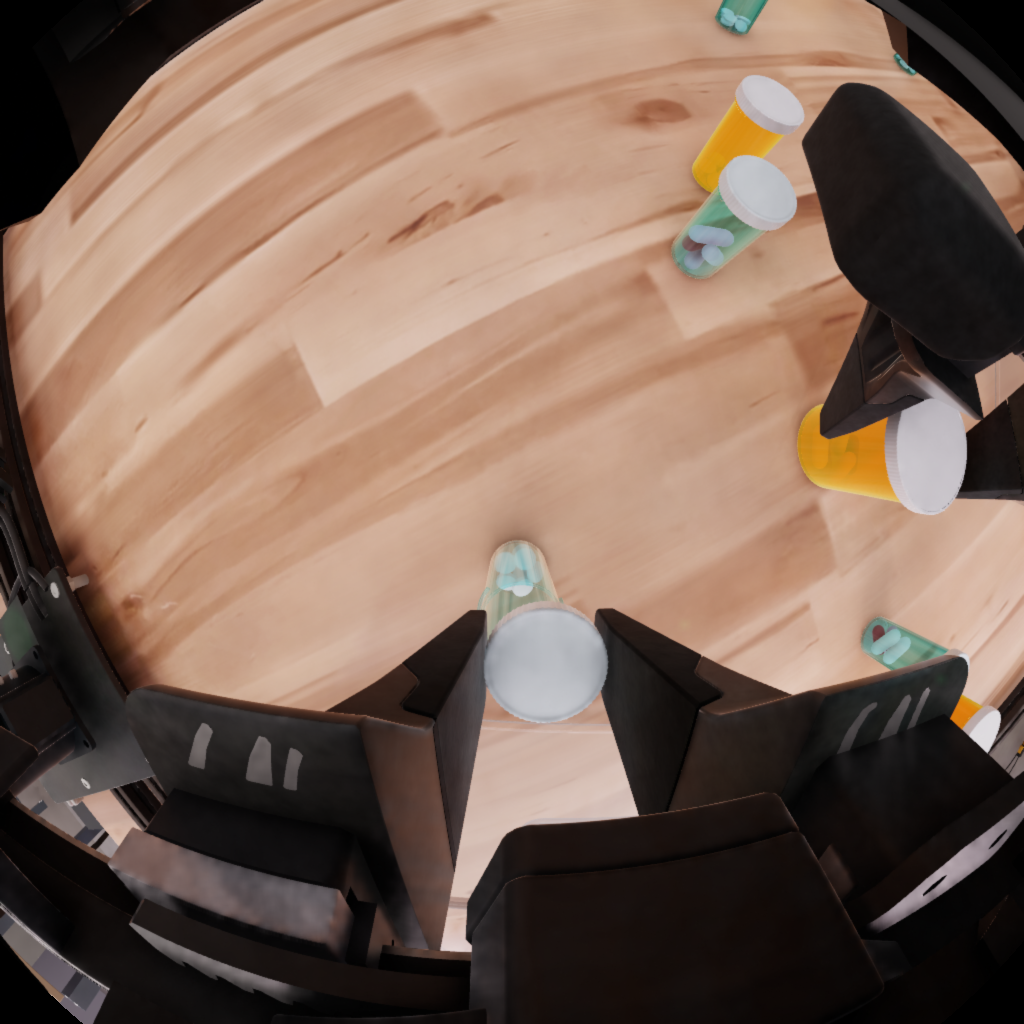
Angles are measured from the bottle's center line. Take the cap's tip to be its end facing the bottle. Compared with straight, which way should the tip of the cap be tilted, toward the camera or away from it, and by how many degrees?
Toward the camera, 6°
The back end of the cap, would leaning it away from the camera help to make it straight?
Yes
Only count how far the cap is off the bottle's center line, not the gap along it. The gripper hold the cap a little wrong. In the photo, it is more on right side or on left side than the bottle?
Right side
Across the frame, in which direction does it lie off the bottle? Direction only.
right
